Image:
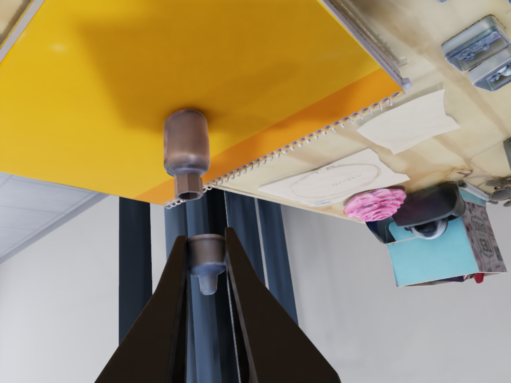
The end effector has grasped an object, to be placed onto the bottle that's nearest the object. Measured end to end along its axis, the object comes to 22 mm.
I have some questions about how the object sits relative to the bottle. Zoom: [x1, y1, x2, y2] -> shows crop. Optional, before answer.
[110, 140, 290, 320]
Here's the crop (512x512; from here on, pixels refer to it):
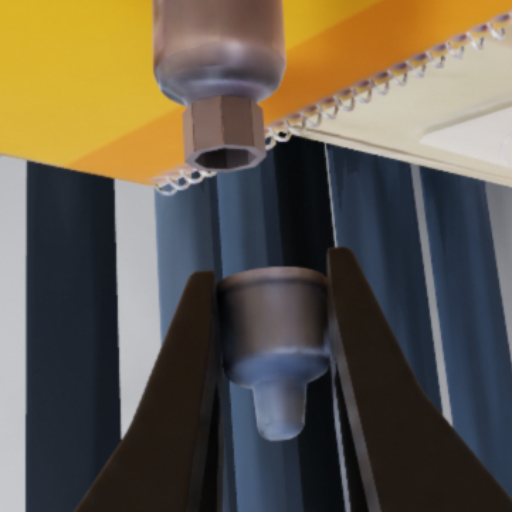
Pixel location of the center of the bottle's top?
(225, 159)
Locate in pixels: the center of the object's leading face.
(271, 286)
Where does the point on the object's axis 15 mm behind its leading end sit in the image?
(277, 386)
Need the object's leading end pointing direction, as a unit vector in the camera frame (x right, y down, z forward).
[-0.13, -0.88, 0.46]
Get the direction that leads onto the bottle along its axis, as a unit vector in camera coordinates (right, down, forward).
[-0.12, -0.93, 0.34]
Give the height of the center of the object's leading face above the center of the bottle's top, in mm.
23.0
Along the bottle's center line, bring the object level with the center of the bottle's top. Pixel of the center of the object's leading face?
(259, 141)
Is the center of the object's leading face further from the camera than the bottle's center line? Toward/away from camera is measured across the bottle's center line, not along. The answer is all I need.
No
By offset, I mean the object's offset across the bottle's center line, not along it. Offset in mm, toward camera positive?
6.6 mm
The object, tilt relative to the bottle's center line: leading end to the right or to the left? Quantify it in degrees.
1° right
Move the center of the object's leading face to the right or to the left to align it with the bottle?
Left
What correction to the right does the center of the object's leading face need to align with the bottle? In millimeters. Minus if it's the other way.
-5.5
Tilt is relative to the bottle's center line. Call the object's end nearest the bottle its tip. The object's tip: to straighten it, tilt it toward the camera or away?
Toward, by 7°.
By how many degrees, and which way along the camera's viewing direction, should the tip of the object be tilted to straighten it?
7° toward the camera
